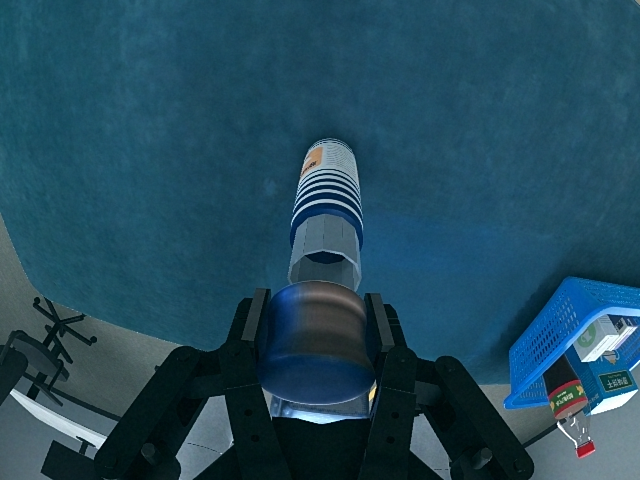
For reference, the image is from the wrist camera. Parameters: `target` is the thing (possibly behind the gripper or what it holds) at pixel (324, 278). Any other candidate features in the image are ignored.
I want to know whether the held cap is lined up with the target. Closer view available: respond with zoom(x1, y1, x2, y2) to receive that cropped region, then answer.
zoom(220, 210, 430, 420)
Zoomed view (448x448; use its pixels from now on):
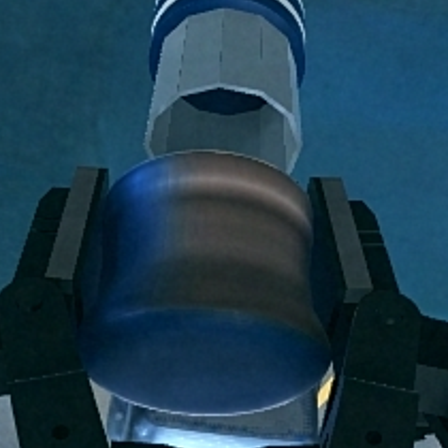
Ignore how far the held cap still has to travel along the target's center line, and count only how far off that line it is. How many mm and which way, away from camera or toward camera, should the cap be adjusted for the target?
2.5 mm away from the camera.
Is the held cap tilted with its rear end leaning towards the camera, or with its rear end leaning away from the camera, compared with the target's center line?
away
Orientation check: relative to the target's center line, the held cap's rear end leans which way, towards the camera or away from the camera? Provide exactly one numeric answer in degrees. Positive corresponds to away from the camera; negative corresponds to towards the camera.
+4
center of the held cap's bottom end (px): [208, 220]
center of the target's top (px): [222, 146]
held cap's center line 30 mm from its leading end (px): [202, 340]
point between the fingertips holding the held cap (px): [207, 215]
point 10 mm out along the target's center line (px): [221, 173]
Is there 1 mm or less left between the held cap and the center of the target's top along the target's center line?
no
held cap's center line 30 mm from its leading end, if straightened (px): [200, 334]
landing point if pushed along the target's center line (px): [213, 138]
